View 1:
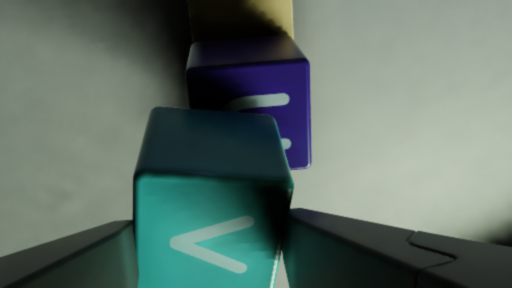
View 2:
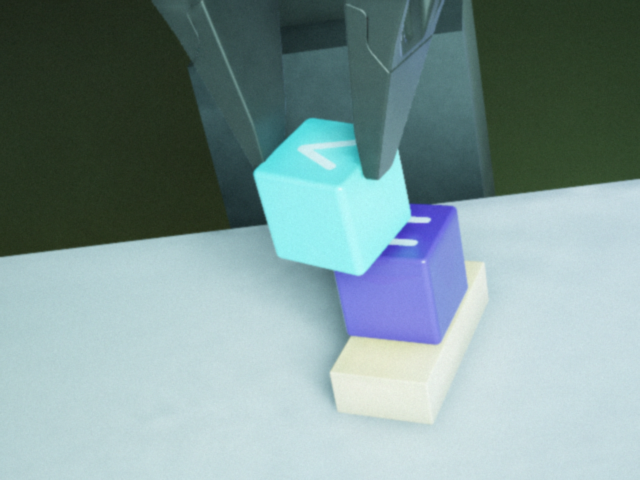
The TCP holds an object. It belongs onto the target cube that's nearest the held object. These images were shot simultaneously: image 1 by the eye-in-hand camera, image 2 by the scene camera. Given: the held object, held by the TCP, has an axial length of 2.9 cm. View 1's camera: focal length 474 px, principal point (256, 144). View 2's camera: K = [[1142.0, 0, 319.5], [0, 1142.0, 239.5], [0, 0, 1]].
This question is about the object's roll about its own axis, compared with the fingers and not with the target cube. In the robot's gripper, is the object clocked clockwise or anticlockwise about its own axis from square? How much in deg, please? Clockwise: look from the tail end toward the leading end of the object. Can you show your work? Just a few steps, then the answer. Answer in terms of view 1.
Across its leading end, its midline runs from (148, 158) to (268, 166)
Square in the fingers, that would run from (149, 165) to (268, 159)
So it's rolled about 8° clockwise
=> Clockwise, 8°
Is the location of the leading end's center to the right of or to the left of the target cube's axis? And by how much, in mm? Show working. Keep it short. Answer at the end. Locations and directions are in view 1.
Leading end at (209, 162), target cube at (251, 122)
Gap along the axis ≈ 1.9 mm
Pushed straight on, it lands at (209, 159)
Its miss has a component of 45.0 px to the left
Scale that way ≈ 4.08 px/mm
Offset = 45.0 / 4.08 = 11.0 mm
=> Left, 11.0 mm
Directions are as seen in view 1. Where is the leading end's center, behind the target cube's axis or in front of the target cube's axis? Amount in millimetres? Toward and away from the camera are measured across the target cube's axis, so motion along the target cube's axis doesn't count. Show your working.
View 1: leading end at (209, 162), target cube at (251, 122)
View 2: leading end at (344, 237), target cube at (393, 228)
Let g be the gap along the axis, d the offset away from view 1's camera, and s the offset to the right in view 1
s ≈ -11.0 mm
In view 1 it looks 7.7 mm out along the axis: 0.37 g + 0.92 d + 0.12 s = 7.7
In view 2 it looks -0.1 mm out along the axis: 0.85 g - 0.47 d - 0.23 s = -0.1
Solving: g = 1.9 mm, d = 9.0 mm
=> Behind, 9.0 mm
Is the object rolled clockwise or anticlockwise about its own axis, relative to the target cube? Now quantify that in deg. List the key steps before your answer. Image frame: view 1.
Across its leading end, its midline runs from (148, 158) to (268, 166)
Matched to the target cube, that would run from (149, 168) to (268, 156)
So it's rolled about 11° clockwise
=> Clockwise, 11°
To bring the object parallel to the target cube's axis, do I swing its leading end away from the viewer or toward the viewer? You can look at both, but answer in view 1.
Away
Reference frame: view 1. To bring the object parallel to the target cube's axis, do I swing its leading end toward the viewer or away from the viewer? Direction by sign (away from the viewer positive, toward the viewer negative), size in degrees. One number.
4
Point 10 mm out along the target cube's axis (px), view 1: (255, 138)
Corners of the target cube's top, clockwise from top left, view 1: (183, 68), (311, 57), (313, 170), (198, 181)
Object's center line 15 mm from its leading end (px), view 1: (209, 197)
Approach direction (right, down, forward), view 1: [-0.08, -0.41, 0.91]
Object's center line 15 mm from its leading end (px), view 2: (334, 194)
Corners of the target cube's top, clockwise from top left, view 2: (364, 199), (458, 203), (426, 261), (326, 254)
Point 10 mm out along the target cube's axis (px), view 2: (388, 198)
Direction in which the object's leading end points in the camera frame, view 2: [0.21, 0.79, 0.58]
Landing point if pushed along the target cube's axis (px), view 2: (346, 243)
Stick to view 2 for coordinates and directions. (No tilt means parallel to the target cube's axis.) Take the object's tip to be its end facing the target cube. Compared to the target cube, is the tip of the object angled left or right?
Right.
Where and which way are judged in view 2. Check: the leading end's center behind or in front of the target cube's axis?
In front
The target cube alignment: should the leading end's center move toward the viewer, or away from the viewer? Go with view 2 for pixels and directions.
Away
